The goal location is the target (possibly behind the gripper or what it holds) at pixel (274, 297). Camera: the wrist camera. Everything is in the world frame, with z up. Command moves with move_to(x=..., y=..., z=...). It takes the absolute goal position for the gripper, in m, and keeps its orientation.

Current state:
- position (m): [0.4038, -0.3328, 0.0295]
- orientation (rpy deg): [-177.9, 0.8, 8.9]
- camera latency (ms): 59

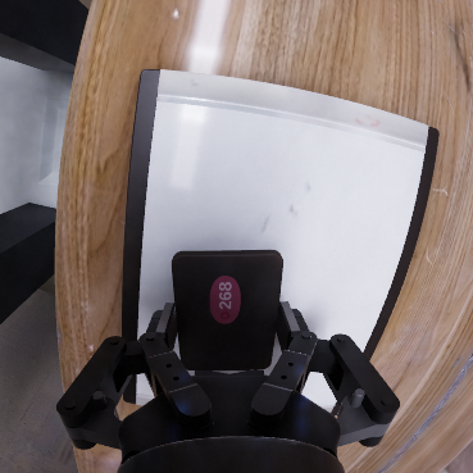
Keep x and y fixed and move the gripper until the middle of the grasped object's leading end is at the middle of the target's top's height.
move_to(x=0.4038, y=-0.3328, z=0.0134)
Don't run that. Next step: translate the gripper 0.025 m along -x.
move_to(x=0.3788, y=-0.3328, z=0.0295)
